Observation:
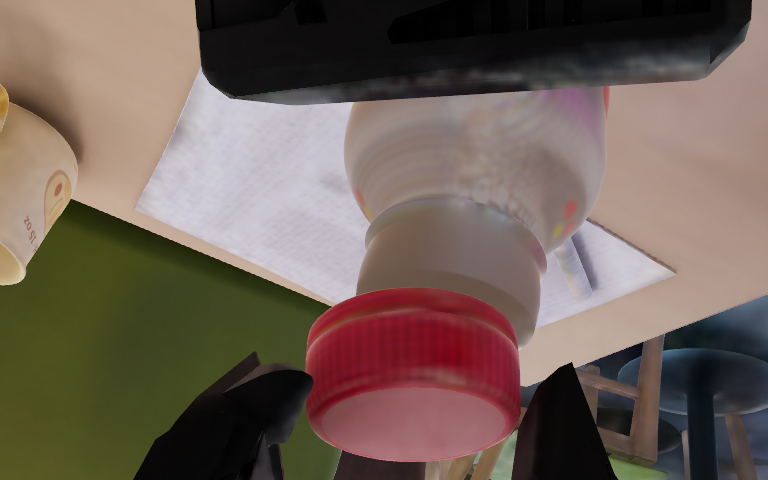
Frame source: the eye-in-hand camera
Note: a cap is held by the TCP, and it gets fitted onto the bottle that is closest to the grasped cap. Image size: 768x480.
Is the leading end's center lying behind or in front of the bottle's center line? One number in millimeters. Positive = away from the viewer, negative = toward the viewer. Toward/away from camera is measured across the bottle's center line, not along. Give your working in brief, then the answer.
Leading end at (411, 343), bottle at (442, 319)
Gap along the axis ≈ 7.3 mm
Pushed straight on, it lands at (418, 312)
Its miss has a component of 2.7 px toward the viewer
Scale that way ≈ 2.27 px/mm
Offset = 2.7 / 2.27 = 1.2 mm
Answer: -1.2

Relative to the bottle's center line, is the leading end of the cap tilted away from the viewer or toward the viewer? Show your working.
If it were straight, the cap would be seen about 65° from end-on
It's seen about 61° from end-on
Its back end leans 65 - 61 = 4° toward the viewer, so its leading end points away from the viewer
Answer: Away

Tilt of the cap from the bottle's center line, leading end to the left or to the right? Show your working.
Leading end at (411, 343)
10 mm back along its center line: (412, 389)
If it were straight, that would be at (402, 390)
The difference has a component of 10.0 px to the right
At about 5.23 px/mm, that's 10.0 / 5.23 = 1.9 mm
Its back end leans asin(1.9 / 10) = 11° that way, so its leading end points to the left
Answer: Left

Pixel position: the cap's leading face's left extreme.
(307, 340)

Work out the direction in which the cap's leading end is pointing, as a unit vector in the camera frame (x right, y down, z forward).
[0.01, -0.79, 0.61]

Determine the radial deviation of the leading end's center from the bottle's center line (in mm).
5.4 mm
